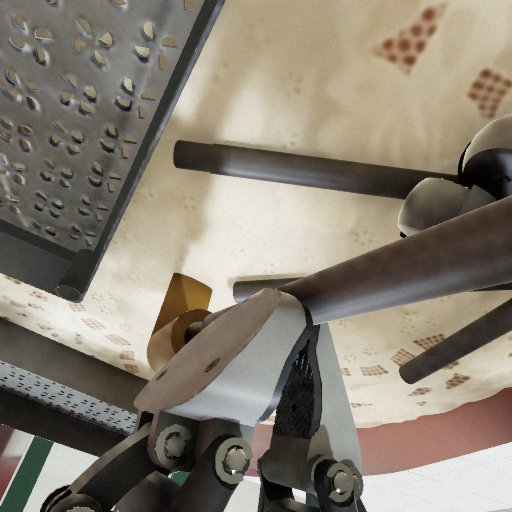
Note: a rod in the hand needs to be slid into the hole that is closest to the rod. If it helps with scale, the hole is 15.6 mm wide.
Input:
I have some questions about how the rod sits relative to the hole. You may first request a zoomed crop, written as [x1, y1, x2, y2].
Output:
[150, 280, 250, 380]
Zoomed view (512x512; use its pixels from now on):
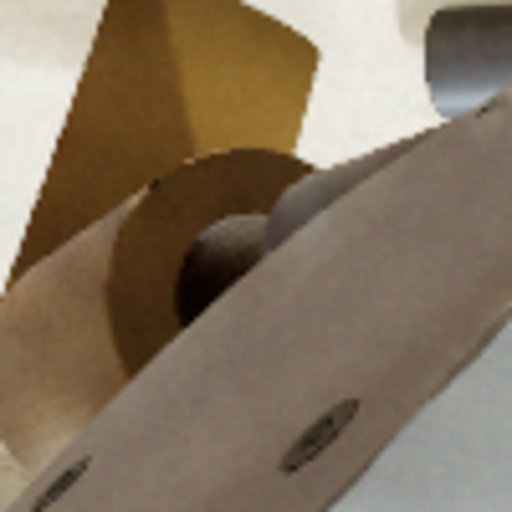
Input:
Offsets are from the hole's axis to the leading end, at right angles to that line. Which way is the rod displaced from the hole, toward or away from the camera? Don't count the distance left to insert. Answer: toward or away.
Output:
toward
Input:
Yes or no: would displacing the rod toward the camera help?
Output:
No
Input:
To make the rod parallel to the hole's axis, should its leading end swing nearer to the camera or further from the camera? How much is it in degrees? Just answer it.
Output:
0°
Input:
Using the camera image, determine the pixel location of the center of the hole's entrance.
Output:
[257, 297]
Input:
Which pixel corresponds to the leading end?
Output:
[338, 253]
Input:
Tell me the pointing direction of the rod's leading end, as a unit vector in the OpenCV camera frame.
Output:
[-0.47, 0.27, 0.84]
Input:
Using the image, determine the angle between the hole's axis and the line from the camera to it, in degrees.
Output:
21°
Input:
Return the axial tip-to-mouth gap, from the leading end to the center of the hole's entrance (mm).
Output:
24.5 mm
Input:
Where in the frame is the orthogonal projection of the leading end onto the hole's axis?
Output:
[355, 250]
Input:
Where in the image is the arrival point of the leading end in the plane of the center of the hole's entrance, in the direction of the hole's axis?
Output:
[240, 300]
